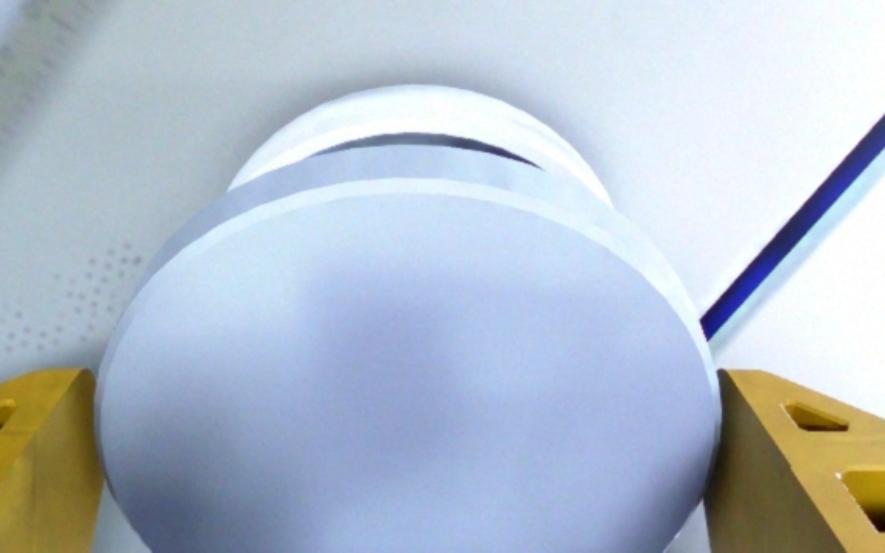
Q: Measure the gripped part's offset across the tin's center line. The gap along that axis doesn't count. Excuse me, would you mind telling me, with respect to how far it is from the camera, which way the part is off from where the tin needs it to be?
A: Too near the camera

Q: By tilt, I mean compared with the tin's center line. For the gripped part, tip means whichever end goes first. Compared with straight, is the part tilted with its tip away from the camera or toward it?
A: It's tilted with its tip toward the camera.
